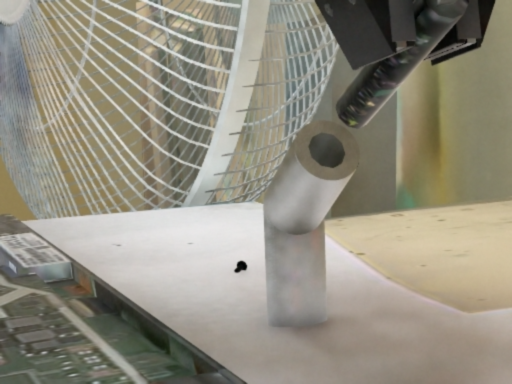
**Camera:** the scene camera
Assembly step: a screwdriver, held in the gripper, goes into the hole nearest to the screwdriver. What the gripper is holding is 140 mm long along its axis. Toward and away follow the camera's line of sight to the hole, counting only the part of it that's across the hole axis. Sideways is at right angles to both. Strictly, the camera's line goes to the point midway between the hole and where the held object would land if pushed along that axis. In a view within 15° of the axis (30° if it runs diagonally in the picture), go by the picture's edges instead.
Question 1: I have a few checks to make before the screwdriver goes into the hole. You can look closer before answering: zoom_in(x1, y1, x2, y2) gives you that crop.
zoom_in(240, 10, 460, 230)
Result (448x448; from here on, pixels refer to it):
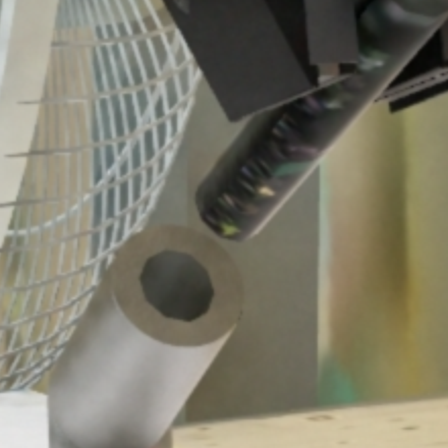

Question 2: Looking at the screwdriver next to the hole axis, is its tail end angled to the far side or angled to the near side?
near side

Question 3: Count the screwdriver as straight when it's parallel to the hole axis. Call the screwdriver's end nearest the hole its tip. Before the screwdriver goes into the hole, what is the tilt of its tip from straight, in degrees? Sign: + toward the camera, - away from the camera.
-5°

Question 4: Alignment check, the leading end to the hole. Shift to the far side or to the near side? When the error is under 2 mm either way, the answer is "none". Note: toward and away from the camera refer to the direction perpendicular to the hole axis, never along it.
none

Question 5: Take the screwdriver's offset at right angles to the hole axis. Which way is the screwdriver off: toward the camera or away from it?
Away from the camera, 0.6 mm.

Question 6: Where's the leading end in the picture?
(228, 207)

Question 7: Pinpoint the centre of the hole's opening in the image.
(178, 285)

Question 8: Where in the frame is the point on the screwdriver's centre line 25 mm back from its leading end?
(289, 133)

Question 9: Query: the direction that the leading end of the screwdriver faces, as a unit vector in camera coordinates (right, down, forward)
[-0.24, 0.32, 0.92]

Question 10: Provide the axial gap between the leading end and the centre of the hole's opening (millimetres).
22.9

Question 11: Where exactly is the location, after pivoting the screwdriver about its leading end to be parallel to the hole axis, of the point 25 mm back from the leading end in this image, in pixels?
(285, 113)

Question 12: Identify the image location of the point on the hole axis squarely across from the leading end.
(224, 208)

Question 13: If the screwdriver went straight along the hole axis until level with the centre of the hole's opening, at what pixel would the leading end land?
(182, 283)
